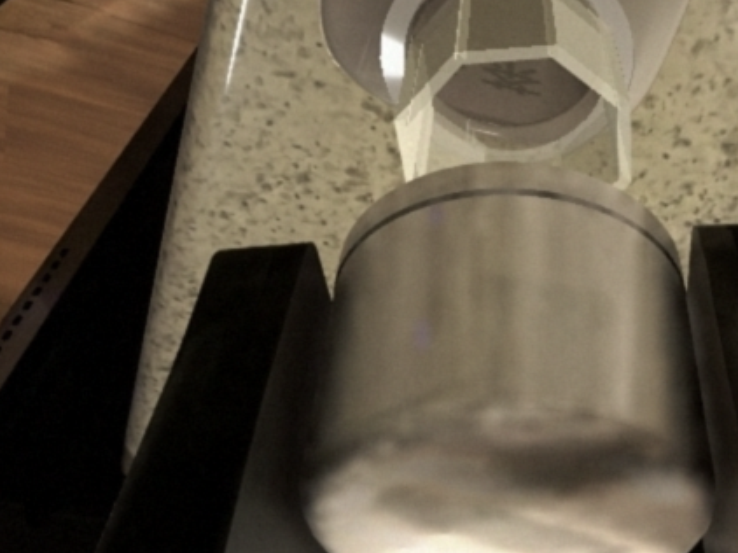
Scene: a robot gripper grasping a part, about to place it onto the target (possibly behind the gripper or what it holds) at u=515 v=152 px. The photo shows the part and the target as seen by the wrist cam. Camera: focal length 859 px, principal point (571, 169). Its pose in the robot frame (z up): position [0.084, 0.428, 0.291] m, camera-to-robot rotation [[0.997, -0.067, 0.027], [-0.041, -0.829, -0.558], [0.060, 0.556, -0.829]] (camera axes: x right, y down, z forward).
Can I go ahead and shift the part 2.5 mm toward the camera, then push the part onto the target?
No. Swing the part's rear end 9° toward the camera, pivoting on its leading end. Then make that move, and guide it straight on.

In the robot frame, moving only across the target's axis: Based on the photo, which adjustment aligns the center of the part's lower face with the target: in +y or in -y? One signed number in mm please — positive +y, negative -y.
+2.4

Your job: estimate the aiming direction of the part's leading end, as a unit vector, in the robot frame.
[0.02, 0.15, -0.99]

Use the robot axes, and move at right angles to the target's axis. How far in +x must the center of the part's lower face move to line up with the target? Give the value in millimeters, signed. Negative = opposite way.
+0.6
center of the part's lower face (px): (512, 283)
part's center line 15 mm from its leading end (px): (510, 432)
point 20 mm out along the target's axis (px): (516, 275)
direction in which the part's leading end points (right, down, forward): [-0.04, -0.67, 0.74]
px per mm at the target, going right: 9.4
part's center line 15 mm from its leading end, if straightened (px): (512, 414)
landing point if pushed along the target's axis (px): (511, 171)
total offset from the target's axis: 2.5 mm
